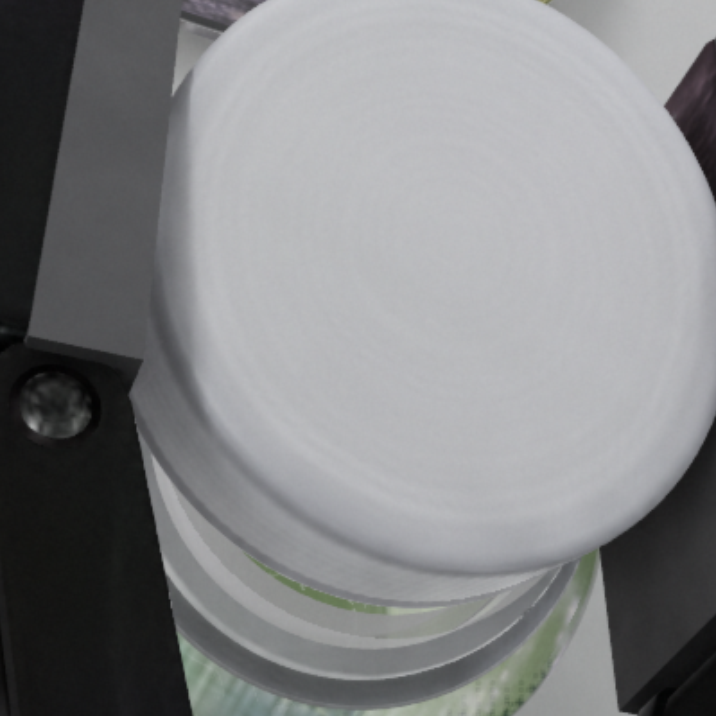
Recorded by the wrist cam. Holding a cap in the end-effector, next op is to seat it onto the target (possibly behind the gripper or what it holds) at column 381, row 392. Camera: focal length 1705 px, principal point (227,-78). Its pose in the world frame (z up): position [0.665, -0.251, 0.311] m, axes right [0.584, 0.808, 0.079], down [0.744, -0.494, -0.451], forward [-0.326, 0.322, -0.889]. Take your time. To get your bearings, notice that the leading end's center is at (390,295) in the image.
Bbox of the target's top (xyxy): [153, 174, 608, 640]
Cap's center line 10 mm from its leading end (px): (442,249)
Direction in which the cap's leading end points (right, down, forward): [-0.24, 0.47, 0.85]
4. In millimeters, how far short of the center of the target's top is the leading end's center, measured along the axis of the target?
Can't tell exactly when looking along the axis: about 12 to 26 mm. A look from the side would settle it.
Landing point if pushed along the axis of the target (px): (350,358)
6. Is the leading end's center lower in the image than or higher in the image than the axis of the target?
Higher
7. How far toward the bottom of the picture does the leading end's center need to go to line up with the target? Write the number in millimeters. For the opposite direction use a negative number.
2.5
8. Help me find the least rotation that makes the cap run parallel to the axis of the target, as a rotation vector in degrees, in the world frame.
[9, -4, 0]
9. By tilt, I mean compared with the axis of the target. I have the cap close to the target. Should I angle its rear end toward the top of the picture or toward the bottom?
Bottom
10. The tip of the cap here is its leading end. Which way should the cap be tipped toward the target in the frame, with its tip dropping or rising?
rising
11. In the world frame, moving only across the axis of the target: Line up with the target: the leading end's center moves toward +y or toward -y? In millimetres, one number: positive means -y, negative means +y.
-0.4
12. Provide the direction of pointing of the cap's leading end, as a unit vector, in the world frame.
[-0.07, -0.15, -0.99]
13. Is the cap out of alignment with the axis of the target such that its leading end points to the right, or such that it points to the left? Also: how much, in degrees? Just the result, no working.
9° left
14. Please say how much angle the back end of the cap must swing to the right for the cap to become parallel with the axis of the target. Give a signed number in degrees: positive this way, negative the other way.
-9
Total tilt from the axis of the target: 10°
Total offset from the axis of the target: 3.4 mm
